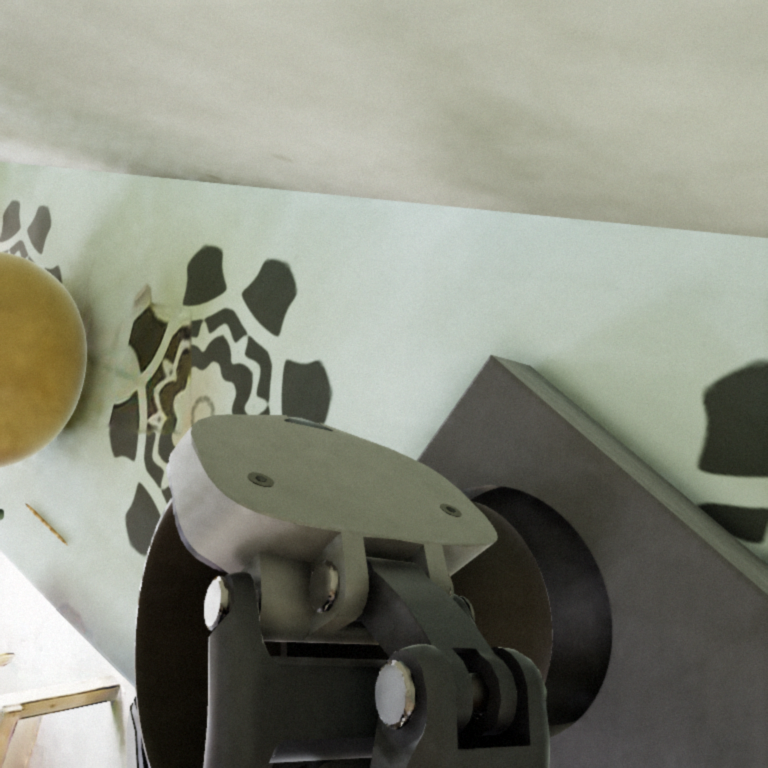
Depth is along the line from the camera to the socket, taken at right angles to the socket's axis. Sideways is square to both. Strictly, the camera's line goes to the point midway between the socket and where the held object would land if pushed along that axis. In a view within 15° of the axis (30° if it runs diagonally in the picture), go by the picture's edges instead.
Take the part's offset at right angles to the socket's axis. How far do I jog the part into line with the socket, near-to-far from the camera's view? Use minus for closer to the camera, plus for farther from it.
-5.8 mm
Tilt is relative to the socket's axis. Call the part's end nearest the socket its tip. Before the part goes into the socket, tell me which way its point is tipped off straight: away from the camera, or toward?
Toward
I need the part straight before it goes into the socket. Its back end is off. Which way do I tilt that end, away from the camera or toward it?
Toward the camera.
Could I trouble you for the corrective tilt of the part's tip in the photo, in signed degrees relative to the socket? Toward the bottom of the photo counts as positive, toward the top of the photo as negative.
-6°
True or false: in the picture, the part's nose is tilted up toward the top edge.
False
